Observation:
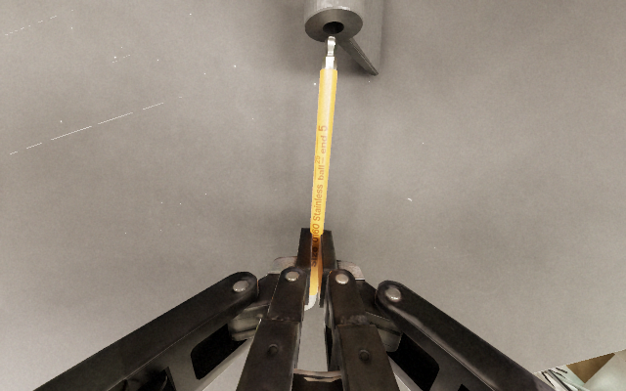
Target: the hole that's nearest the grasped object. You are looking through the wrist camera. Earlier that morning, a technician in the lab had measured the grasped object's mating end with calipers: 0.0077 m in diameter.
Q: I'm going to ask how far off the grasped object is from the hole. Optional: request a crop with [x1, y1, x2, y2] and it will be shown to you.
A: [270, 20, 390, 140]
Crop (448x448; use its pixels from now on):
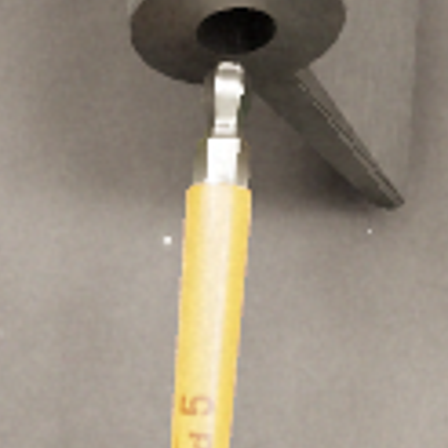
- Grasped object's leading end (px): (229, 69)
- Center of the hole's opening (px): (235, 32)
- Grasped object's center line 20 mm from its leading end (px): (213, 269)
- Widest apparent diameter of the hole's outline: 81 px
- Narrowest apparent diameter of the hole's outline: 46 px
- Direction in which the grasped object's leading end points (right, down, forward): [0.06, -0.93, -0.36]
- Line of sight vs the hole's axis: 64°
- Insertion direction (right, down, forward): [-0.01, -0.97, -0.25]
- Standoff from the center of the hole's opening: 2.5 mm
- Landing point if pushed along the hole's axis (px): (229, 42)
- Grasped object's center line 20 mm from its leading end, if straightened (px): (227, 265)
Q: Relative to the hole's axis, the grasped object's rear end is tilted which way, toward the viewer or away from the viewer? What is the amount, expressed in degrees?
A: 7° away
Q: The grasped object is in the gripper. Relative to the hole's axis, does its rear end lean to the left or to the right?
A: Left
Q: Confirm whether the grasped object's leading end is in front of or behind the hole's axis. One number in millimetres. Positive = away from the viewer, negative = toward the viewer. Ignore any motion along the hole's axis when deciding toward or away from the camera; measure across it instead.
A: 2.0
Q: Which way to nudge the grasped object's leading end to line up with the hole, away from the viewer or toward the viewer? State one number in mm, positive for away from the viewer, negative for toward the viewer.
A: -2.0
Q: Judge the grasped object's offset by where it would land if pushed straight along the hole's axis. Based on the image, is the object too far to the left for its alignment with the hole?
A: Yes
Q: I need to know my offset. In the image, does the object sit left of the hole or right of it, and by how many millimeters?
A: Left of it, 0.7 mm
